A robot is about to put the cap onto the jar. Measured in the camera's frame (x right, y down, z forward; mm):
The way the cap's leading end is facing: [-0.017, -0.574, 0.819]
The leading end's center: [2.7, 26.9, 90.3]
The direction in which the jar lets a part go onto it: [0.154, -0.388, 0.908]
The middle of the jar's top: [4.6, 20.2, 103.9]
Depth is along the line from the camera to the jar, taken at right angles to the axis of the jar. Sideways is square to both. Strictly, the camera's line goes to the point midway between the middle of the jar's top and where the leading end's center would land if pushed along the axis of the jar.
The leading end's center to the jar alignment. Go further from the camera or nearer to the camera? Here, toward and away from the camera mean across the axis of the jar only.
nearer

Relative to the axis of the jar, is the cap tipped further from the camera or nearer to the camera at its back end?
further

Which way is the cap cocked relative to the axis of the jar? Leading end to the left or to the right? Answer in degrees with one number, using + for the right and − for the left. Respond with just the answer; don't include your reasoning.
-11

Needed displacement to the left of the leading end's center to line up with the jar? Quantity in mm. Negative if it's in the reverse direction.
1
